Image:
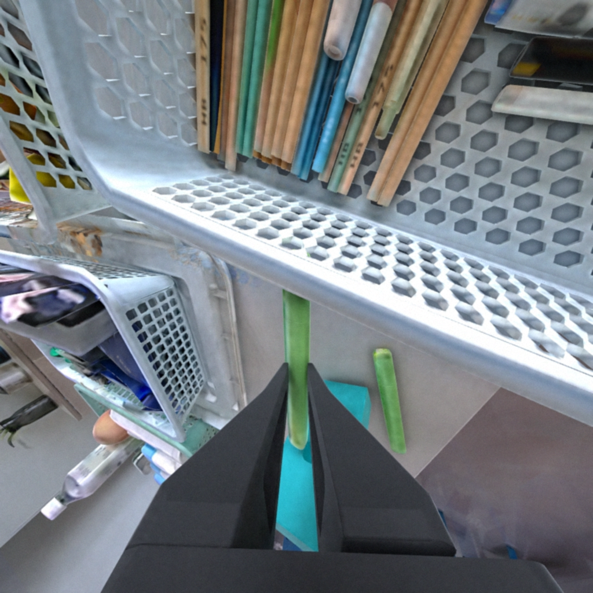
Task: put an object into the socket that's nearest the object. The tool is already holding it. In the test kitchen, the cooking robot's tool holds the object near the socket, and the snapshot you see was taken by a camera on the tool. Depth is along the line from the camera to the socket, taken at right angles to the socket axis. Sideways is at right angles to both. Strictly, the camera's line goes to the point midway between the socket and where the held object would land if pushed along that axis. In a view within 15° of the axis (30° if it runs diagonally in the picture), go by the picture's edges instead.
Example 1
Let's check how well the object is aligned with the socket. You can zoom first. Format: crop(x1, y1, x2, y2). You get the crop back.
crop(230, 360, 360, 490)
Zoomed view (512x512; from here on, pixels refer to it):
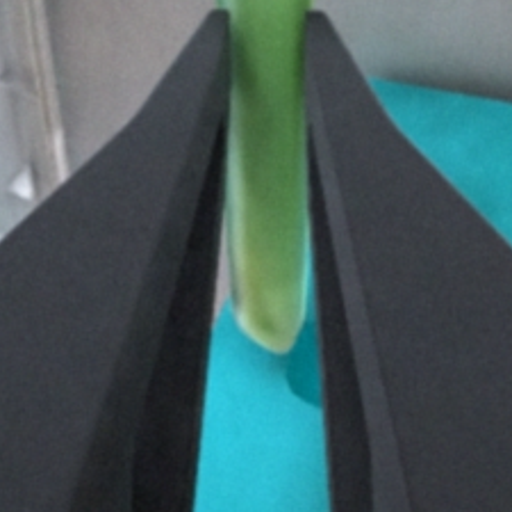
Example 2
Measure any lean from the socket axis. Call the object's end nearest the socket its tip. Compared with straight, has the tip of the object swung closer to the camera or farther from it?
farther
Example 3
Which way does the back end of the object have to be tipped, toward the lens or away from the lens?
Away from the lens
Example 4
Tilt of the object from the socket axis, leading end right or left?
Left
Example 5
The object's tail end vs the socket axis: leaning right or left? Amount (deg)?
15.5° right
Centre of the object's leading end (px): (268, 324)
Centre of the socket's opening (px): (333, 365)
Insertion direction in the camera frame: [0.30, 0.90, 0.32]
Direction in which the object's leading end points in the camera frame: [0.01, 0.94, 0.34]
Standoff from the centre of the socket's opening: 17.9 mm
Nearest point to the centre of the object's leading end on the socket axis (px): (308, 310)
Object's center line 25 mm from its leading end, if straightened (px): (227, 239)
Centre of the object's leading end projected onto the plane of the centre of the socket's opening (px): (294, 379)
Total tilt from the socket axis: 17.1°
